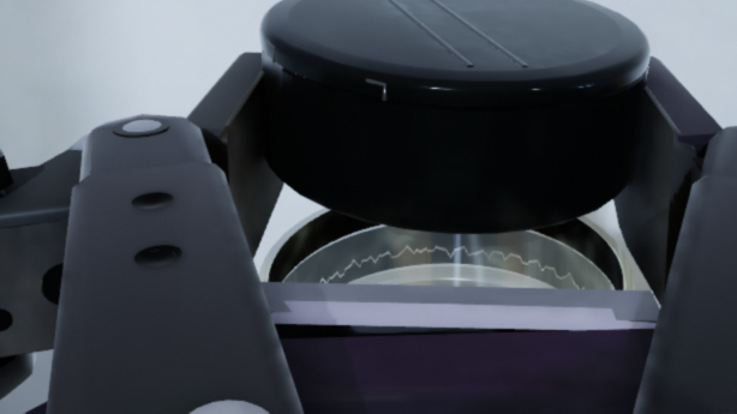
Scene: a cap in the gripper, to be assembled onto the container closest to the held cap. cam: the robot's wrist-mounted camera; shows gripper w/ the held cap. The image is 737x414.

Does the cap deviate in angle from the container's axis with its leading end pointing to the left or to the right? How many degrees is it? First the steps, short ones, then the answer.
Leading end at (446, 143)
10 mm back along its center line: (450, 80)
If it were straight, that would be at (446, 80)
The difference has a component of 4.6 px to the right
At about 6.86 px/mm, that's 4.6 / 6.86 = 0.7 mm
Its upper end leans asin(0.7 / 10) = 4° that way, so its leading end points to the left
=> Left, 4 deg

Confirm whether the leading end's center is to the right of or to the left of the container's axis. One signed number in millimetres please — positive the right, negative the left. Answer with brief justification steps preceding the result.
Leading end at (446, 143), container at (444, 265)
Gap along the axis ≈ 8.9 mm
Pushed straight on, it lands at (447, 196)
Its miss has a component of 3.7 px to the right
Scale that way ≈ 7.04 px/mm
Offset = 3.7 / 7.04 = 0.5 mm
=> 0.5

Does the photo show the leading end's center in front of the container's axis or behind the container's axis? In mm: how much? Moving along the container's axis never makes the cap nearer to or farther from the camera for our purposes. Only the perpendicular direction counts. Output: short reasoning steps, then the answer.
Leading end at (446, 143), container at (444, 265)
Gap along the axis ≈ 8.9 mm
Pushed straight on, it lands at (447, 196)
Its miss has a component of 68.0 px away from the viewer
Scale that way ≈ 3.48 px/mm
Offset = 68.0 / 3.48 = 19.5 mm
=> Behind, 19.5 mm

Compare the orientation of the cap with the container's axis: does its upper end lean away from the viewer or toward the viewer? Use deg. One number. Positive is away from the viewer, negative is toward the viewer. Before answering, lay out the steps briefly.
Leading end at (446, 143)
10 mm back along its center line: (450, 80)
If it were straight, that would be at (446, 80)
The difference has a component of 0.1 px toward the viewer
At about 2.26 px/mm, that's 0.1 / 2.26 = 0.0 mm
Its upper end leans asin(0.0 / 10) = 0° that way
=> 0
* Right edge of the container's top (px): (633, 264)
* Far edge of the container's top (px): (443, 182)
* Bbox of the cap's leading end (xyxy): [262, 81, 634, 236]
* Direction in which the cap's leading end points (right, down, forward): [-0.04, 0.95, 0.32]
